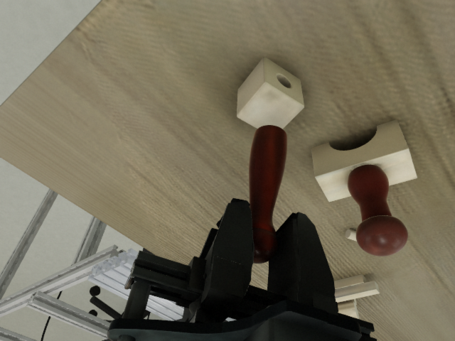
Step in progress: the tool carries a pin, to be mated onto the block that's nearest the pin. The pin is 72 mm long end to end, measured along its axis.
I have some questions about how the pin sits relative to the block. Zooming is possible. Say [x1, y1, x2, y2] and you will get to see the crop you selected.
[160, 10, 380, 230]
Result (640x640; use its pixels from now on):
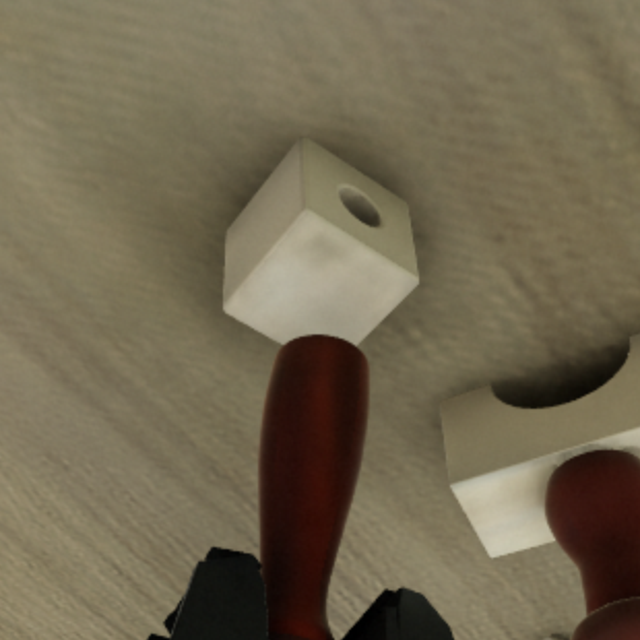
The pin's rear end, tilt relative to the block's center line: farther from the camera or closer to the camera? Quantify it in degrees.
Farther, 11 degrees
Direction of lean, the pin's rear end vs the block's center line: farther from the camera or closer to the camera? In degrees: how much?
Farther, 11 degrees
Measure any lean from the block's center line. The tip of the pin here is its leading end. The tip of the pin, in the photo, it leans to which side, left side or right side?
right
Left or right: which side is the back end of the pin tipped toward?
Left
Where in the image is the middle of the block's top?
[319, 298]
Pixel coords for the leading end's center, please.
[321, 363]
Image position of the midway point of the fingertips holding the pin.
[287, 617]
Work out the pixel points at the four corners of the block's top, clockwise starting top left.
[305, 210], [422, 284], [330, 375], [220, 313]
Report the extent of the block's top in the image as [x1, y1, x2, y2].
[220, 210, 422, 375]
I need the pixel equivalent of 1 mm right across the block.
5.0
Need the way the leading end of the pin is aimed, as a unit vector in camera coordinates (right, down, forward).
[0.16, -0.82, 0.54]
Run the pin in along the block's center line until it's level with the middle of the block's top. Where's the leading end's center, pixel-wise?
[321, 298]
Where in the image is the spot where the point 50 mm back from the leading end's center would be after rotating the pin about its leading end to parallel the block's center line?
[323, 571]
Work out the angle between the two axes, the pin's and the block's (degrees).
12 degrees
